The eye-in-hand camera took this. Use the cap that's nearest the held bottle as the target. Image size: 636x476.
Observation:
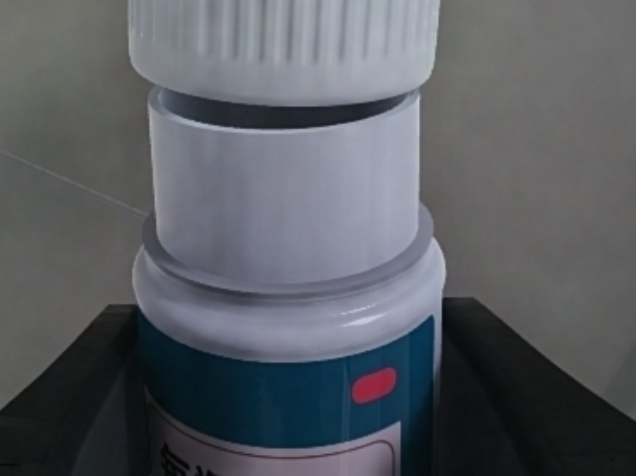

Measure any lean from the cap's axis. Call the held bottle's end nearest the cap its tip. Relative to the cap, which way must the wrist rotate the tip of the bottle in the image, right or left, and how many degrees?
Right, 3.7 degrees
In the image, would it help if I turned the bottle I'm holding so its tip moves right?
Yes
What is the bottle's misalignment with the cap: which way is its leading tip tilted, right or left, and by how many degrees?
Left, 3.7 degrees
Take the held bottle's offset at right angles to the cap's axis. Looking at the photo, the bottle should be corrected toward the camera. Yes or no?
No
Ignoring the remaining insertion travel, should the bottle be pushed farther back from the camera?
Yes.
